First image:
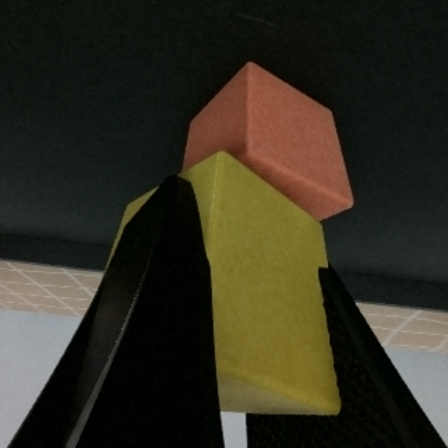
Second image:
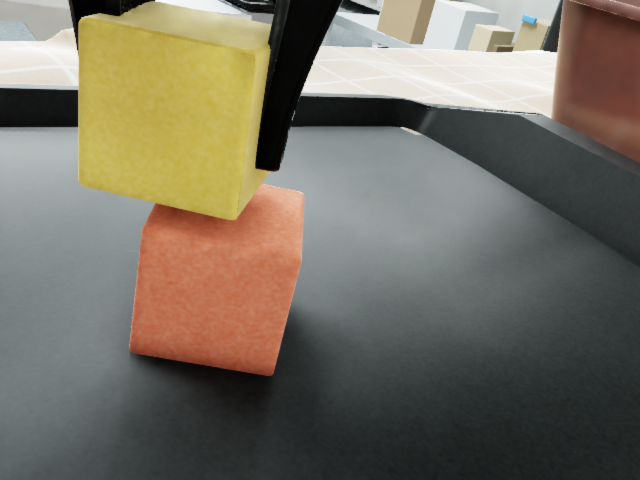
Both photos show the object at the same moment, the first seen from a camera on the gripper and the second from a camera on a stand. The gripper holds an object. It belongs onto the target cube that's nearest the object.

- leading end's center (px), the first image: (221, 211)
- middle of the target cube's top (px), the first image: (259, 208)
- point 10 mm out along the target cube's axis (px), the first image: (259, 245)
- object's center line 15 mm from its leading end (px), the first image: (215, 274)
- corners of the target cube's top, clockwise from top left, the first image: (173, 209), (248, 152), (356, 207), (266, 246)
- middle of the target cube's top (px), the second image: (232, 206)
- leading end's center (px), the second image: (184, 177)
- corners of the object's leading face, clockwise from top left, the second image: (75, 187), (144, 140), (274, 169), (235, 224)
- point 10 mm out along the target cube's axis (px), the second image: (238, 167)
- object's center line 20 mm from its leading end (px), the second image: (191, 91)
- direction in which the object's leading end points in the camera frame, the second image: [-0.17, 0.88, 0.44]
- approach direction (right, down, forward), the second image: [-0.21, 0.86, 0.47]
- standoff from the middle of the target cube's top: 5.1 mm
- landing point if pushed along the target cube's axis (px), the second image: (182, 197)
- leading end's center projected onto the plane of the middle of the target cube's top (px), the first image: (222, 193)
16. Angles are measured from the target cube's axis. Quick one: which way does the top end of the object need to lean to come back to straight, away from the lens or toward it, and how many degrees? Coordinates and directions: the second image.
Toward the lens, 2°
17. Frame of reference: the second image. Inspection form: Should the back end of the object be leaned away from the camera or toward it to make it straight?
The back end should be leaned 2° toward the camera.
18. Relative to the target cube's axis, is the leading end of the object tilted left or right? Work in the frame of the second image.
right
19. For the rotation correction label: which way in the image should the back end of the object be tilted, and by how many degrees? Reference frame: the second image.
Right, 3°
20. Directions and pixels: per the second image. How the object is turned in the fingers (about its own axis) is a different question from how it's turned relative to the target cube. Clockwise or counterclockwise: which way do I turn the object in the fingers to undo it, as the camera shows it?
counterclockwise
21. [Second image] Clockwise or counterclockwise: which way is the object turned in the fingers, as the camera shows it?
clockwise
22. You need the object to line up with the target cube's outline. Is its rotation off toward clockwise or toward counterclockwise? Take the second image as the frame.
It's off toward clockwise.
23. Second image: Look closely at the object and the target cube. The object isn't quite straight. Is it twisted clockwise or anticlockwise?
clockwise
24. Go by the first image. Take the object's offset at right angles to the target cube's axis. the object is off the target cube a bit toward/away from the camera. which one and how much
toward, 6.6 mm
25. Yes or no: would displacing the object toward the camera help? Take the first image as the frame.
No
